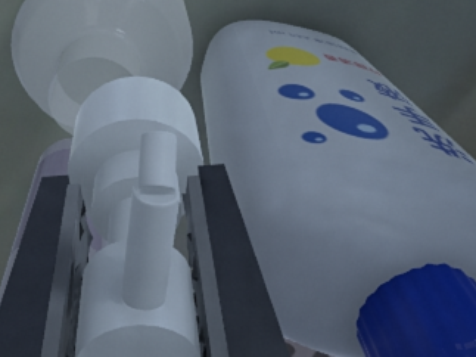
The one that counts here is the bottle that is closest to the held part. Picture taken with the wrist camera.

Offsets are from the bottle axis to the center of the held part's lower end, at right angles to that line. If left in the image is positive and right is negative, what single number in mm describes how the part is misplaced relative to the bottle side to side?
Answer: -9 mm
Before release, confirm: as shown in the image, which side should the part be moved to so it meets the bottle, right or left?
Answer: Left
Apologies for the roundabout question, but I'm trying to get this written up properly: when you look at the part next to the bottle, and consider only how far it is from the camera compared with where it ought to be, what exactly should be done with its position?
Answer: Move it closer to the camera
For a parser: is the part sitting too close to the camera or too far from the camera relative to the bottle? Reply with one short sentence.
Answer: It is too far from the camera.
